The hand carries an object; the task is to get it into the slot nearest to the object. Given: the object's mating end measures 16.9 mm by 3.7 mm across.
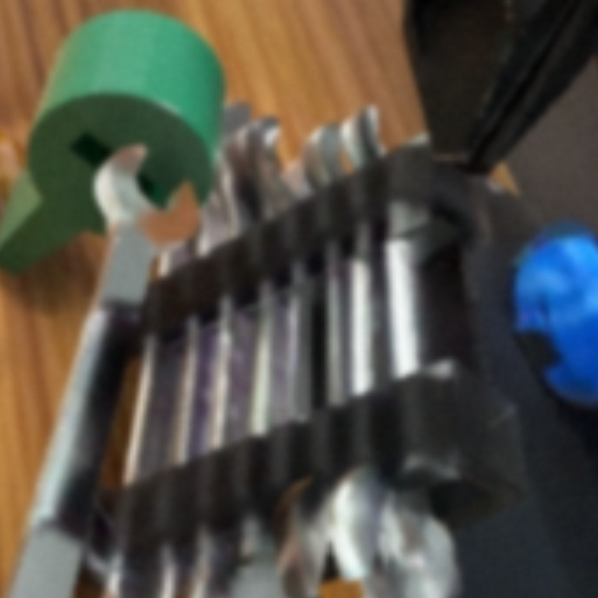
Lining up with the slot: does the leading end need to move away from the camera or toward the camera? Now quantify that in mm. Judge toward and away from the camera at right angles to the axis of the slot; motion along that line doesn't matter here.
9.2 mm away

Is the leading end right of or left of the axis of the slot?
right

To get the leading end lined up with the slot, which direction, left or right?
left

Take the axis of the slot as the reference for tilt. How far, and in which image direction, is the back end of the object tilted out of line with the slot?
3.4° to the left

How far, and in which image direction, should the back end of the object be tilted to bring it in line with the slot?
3.4° to the right

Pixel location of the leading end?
x=158, y=168

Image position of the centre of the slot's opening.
x=118, y=171

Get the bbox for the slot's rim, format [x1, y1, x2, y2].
[67, 130, 168, 208]

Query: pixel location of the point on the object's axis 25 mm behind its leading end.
x=125, y=278

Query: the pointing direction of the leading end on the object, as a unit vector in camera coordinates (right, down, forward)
[0.23, -0.72, 0.65]

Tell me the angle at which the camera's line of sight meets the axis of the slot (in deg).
40.6

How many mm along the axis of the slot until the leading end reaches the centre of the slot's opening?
8.1 mm

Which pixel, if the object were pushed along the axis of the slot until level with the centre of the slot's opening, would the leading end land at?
x=164, y=136

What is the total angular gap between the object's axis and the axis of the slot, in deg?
3.4
